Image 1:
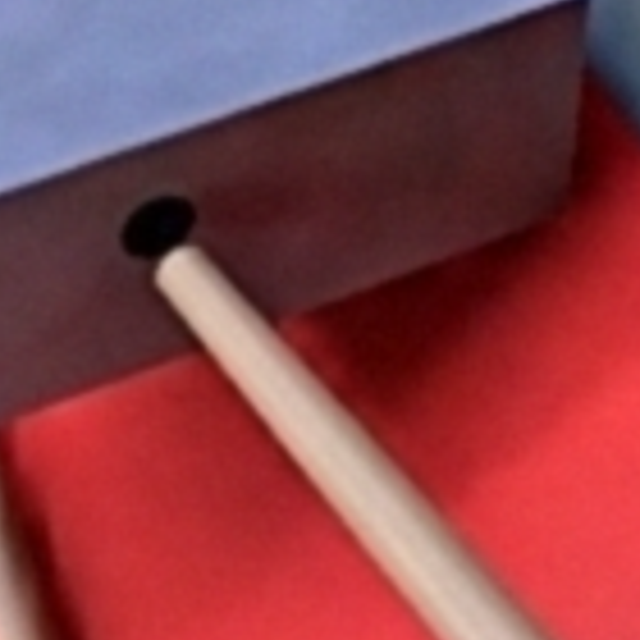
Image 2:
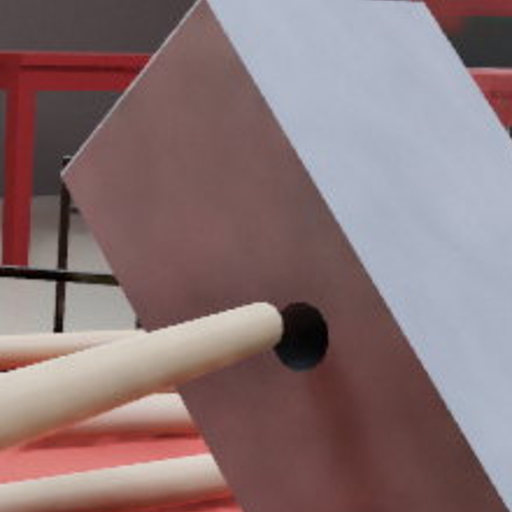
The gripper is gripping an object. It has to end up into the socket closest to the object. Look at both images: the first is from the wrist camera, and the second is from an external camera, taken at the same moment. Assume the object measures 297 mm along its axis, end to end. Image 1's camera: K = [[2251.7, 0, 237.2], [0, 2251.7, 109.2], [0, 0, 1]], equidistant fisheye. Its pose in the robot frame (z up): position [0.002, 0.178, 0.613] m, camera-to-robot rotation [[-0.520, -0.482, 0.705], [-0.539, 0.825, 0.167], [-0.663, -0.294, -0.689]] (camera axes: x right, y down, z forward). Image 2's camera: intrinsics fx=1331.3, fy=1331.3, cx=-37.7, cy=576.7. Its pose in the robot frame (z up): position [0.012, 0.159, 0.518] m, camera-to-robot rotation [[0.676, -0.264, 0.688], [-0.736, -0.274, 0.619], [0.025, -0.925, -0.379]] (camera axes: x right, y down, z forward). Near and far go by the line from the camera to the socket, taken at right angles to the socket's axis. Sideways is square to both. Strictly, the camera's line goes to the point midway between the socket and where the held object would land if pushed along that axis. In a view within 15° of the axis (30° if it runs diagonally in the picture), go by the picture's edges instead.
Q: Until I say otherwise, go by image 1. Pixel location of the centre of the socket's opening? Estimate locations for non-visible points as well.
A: (158, 227)
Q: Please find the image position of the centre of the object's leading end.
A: (177, 264)
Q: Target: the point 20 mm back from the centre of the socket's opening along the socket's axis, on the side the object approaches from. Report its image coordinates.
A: (271, 401)
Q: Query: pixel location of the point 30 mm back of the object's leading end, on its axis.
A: (401, 528)
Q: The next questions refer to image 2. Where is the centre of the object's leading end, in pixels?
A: (266, 324)
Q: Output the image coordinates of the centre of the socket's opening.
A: (299, 337)
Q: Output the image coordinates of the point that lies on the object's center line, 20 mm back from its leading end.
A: (120, 373)
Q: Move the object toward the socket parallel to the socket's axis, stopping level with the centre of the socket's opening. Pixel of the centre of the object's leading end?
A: (307, 317)
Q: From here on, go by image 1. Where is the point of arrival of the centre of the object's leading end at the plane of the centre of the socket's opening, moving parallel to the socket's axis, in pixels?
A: (146, 215)
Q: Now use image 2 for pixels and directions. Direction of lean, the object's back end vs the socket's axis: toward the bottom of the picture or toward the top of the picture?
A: down
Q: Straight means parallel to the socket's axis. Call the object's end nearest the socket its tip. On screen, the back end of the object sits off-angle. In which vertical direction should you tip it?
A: Up
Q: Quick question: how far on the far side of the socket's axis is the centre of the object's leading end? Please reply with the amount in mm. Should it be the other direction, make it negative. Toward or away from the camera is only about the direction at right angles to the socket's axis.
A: -1.1
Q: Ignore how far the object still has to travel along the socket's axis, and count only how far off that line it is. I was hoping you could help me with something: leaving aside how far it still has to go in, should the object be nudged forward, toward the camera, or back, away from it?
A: back
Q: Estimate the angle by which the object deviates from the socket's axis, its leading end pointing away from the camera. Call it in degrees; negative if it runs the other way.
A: 3
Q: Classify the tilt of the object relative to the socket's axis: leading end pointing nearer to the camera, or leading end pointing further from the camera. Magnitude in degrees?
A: further, 3°
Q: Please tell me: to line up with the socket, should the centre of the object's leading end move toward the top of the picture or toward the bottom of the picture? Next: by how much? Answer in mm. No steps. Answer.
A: down, 1.6 mm
